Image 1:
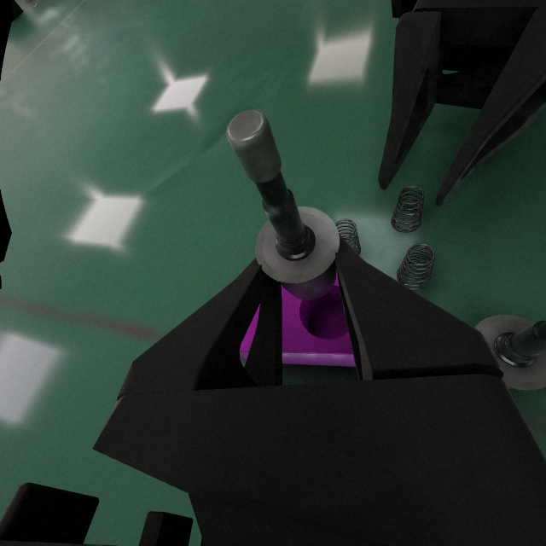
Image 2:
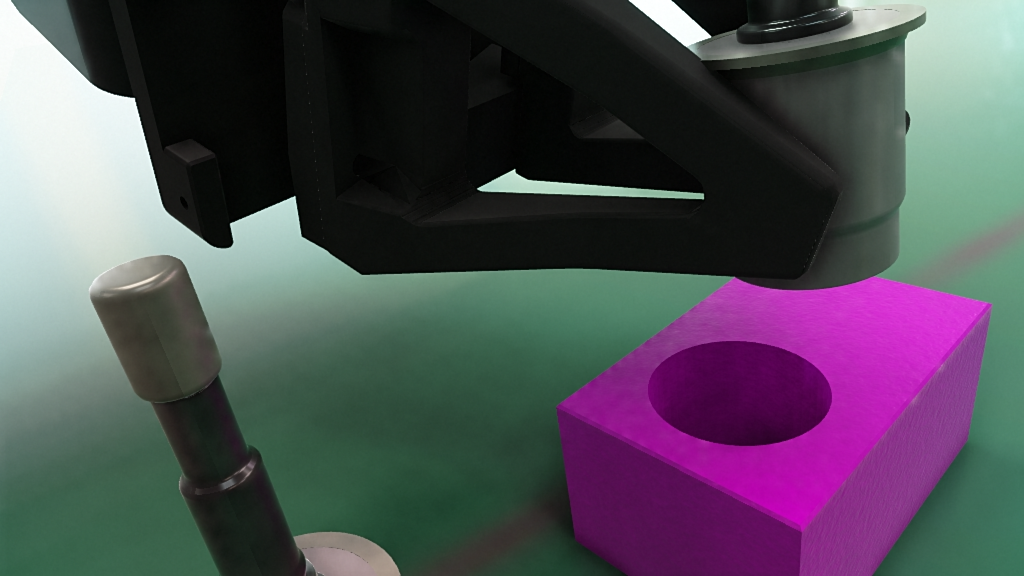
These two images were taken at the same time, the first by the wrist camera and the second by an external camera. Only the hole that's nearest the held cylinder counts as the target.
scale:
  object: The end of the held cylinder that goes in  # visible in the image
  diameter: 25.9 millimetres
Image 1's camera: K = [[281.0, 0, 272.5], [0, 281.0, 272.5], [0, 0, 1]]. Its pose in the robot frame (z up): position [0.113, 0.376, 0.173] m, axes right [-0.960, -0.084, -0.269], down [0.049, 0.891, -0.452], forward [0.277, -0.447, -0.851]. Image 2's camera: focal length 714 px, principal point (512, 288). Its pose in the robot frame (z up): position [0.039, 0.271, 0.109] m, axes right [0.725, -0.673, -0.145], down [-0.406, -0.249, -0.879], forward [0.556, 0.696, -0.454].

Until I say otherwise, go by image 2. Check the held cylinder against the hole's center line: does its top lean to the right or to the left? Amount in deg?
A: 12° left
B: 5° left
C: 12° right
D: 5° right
B

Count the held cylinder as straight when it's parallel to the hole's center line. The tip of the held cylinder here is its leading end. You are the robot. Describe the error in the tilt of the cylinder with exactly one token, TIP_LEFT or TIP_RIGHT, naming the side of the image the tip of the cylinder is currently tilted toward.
TIP_RIGHT

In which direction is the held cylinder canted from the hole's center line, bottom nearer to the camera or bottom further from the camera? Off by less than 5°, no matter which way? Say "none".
none

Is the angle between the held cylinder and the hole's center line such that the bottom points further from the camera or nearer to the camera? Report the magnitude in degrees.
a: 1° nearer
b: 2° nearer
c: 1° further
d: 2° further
b
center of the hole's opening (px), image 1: (327, 310)
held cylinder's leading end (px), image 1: (309, 275)
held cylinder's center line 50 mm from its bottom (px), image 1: (284, 216)
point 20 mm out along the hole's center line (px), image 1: (323, 295)
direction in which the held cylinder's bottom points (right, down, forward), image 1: [0.26, 0.36, 0.89]
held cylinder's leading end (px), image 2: (807, 255)
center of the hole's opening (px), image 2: (736, 387)
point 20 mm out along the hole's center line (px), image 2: (736, 284)
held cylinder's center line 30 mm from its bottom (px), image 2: (794, 51)
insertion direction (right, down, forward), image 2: [0.14, 0.88, 0.45]
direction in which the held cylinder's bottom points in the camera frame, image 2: [0.22, 0.90, 0.39]
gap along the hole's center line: 25 mm
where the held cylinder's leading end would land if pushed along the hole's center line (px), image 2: (801, 388)
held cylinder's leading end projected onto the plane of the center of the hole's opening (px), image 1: (316, 295)

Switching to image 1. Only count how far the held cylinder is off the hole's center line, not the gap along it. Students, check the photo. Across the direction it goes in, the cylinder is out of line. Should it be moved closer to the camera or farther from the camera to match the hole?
Closer
